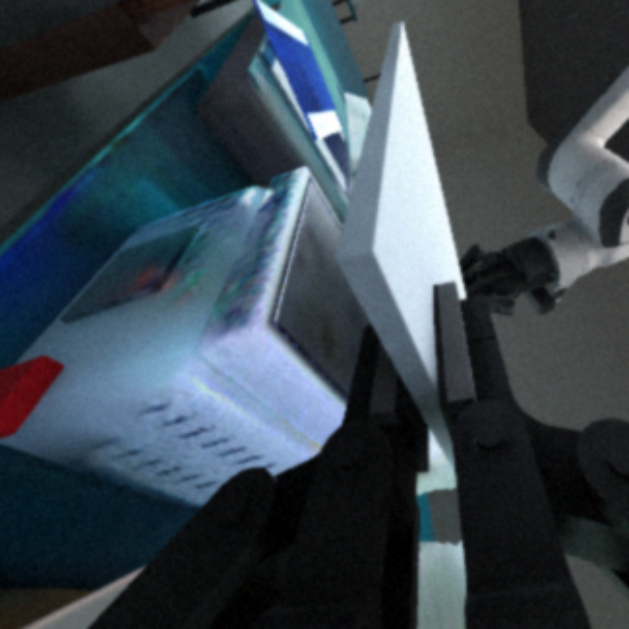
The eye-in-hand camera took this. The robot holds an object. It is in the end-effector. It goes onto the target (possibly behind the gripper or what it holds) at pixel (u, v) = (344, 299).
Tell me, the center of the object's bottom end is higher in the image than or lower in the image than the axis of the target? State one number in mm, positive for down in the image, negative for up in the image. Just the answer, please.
15
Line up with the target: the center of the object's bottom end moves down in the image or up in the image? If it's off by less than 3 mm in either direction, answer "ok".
up
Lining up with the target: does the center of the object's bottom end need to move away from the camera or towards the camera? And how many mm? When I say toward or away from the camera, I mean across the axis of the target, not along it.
Can't tell exactly from this view: probably between 14 mm away and 28 mm away. I'd look again from closer, or from another side.
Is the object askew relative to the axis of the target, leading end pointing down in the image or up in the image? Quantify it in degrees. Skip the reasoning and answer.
up, 8.3°
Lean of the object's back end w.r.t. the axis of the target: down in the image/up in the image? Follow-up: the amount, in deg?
down, 8.3°
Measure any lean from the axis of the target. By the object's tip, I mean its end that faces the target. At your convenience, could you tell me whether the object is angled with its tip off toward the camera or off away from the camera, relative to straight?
Away
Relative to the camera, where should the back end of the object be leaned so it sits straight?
Away from the camera
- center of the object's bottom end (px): (446, 293)
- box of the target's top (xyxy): [259, 165, 387, 453]
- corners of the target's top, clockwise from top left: (307, 165), (378, 287), (387, 453), (259, 329)
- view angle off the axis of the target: 70.4°
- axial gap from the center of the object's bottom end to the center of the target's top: 61 mm
